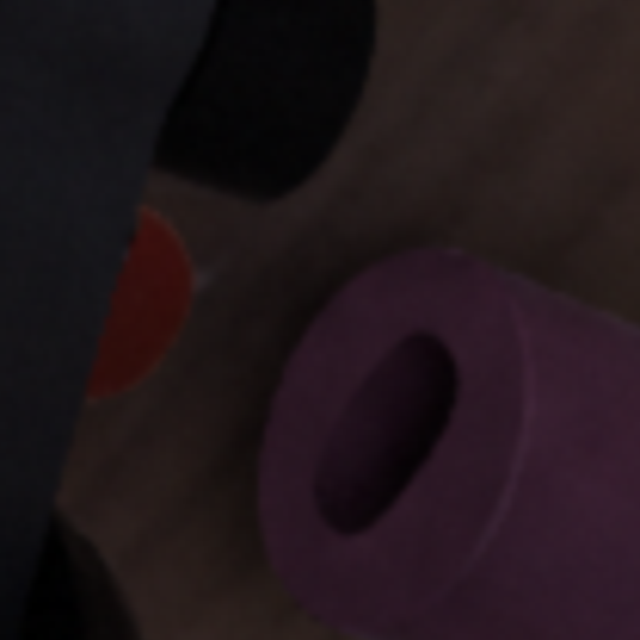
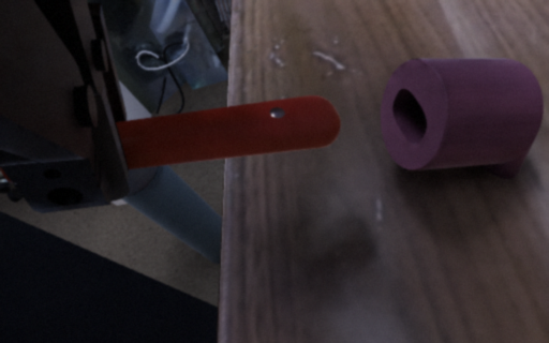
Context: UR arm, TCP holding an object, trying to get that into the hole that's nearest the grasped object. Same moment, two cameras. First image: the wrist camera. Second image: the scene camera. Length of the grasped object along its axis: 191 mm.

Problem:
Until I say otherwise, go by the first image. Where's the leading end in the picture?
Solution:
(169, 326)
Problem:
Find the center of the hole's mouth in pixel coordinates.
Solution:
(384, 433)
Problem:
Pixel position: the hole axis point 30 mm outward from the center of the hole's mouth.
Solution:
(94, 317)
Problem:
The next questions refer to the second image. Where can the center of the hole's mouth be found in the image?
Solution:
(408, 116)
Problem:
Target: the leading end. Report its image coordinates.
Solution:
(336, 118)
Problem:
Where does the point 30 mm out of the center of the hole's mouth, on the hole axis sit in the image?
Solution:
(316, 120)
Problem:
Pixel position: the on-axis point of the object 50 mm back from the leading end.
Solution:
(162, 138)
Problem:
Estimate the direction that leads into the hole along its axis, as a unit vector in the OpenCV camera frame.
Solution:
[0.97, -0.07, 0.23]
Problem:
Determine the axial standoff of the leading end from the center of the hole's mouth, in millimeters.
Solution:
23 mm
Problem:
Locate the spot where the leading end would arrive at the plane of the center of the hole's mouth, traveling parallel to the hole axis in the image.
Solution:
(405, 115)
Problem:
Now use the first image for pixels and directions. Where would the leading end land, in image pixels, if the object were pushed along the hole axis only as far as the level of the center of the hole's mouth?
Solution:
(388, 415)
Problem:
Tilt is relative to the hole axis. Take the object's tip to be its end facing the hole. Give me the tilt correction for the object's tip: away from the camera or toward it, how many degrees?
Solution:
Away from the camera, 3.7°
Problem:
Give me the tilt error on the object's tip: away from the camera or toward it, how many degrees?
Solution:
Toward the camera, 3.7°
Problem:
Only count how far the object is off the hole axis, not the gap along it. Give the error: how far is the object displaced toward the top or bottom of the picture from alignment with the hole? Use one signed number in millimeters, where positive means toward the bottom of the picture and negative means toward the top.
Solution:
-2 mm
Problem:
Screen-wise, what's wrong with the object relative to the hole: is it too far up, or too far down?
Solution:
It's too far up on the screen.
